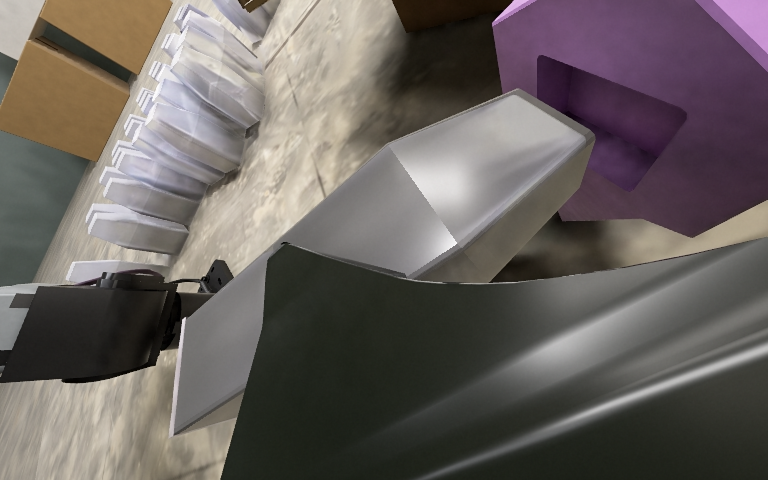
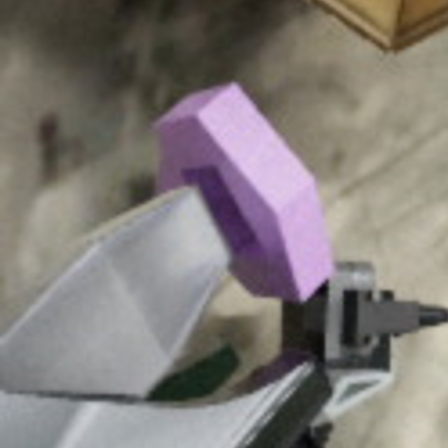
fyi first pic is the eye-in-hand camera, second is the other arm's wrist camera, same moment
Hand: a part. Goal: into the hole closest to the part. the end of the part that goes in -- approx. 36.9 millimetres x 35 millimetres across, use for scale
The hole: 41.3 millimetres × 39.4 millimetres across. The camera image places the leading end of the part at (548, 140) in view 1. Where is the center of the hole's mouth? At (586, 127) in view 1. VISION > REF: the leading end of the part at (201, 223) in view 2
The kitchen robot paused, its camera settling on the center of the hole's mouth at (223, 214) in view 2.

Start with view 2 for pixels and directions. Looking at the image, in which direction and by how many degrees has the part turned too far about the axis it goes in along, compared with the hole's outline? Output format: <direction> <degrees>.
counterclockwise 2

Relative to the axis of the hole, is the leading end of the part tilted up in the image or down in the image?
Down

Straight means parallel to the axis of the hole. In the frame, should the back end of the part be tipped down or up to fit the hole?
down

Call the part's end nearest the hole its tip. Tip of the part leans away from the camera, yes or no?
Yes

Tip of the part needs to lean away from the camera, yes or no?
No

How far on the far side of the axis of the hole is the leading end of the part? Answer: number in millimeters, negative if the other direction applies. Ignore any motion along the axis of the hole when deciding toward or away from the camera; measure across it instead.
-3.1
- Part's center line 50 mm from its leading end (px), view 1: (426, 226)
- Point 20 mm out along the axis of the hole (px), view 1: (530, 171)
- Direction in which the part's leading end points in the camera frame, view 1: [0.78, -0.57, -0.27]
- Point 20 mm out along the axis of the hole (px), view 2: (184, 252)
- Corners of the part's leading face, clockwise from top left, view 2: (168, 190), (196, 183), (236, 258), (205, 261)
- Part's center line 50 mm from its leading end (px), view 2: (100, 319)
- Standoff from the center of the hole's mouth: 9.9 mm
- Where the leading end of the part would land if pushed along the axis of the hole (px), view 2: (220, 205)
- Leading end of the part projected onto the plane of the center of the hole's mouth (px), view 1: (576, 117)

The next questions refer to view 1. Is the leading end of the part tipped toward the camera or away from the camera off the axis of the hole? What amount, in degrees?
Away, 1°

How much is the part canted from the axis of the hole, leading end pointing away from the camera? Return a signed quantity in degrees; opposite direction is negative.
1
